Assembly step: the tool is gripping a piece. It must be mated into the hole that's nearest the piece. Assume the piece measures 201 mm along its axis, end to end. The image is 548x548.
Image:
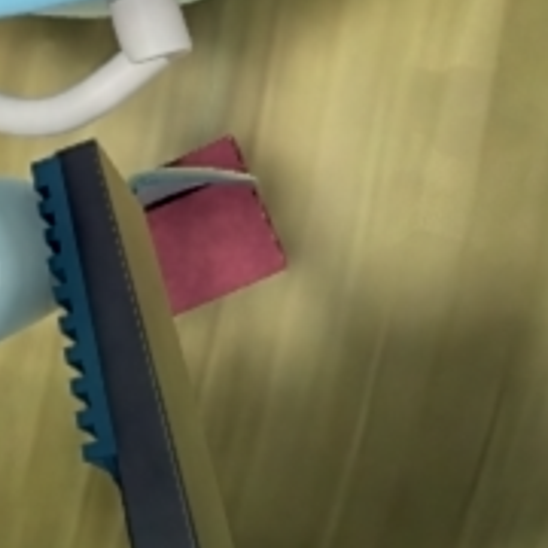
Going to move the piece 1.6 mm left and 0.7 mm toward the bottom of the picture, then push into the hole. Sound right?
Not yet. Swing the piece's rear end 2 degrees toward the bottom of the picture, pivoting on its leading end. Then make that move, and guide it straight in.
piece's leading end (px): (153, 199)
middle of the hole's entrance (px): (148, 201)
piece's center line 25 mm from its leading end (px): (141, 200)
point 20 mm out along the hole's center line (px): (138, 204)
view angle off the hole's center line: 9 degrees

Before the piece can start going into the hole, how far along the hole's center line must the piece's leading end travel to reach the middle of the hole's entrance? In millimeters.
Can't tell exactly from nearly end-on: probably 0 to 13 mm. A look from the side would settle it.
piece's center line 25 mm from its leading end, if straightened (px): (141, 203)
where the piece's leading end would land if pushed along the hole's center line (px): (153, 199)
